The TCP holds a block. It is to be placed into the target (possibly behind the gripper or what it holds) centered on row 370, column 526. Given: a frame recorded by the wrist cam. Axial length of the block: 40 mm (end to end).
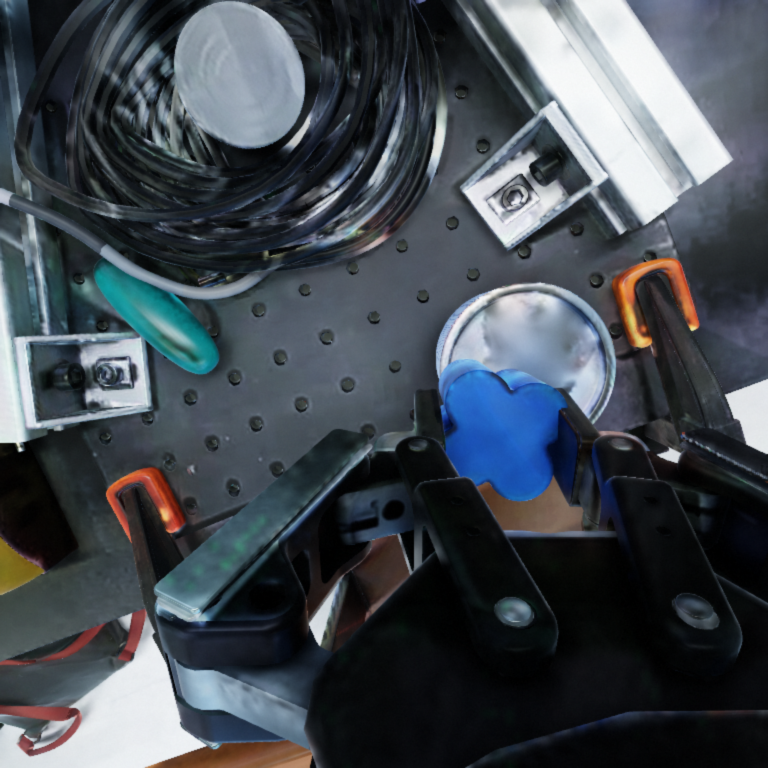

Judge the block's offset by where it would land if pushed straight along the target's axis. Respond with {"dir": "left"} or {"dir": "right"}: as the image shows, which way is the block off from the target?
{"dir": "left"}
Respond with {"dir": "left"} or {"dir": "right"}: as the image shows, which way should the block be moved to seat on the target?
{"dir": "right"}
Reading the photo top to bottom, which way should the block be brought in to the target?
Toward the top
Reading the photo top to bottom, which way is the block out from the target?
Toward the bottom
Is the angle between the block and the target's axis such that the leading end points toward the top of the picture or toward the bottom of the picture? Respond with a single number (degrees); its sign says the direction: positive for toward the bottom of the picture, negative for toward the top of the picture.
0
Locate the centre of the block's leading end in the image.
(481, 411)
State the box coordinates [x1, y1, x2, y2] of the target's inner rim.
[448, 292, 605, 445]
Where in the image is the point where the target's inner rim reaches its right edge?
(605, 371)
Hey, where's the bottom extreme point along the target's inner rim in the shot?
(523, 445)
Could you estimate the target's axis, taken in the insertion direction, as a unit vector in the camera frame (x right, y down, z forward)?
[0.06, -0.14, 0.99]
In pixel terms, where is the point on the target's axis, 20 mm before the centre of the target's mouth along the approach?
(539, 377)
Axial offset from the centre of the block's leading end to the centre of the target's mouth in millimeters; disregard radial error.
Can't tell exactly from nearly end-on: probably 0 to 16 mm. A side view would settle it.
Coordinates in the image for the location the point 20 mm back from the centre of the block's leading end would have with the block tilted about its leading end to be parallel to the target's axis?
(489, 423)
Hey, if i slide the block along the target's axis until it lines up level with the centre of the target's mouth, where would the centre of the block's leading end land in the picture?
(481, 410)
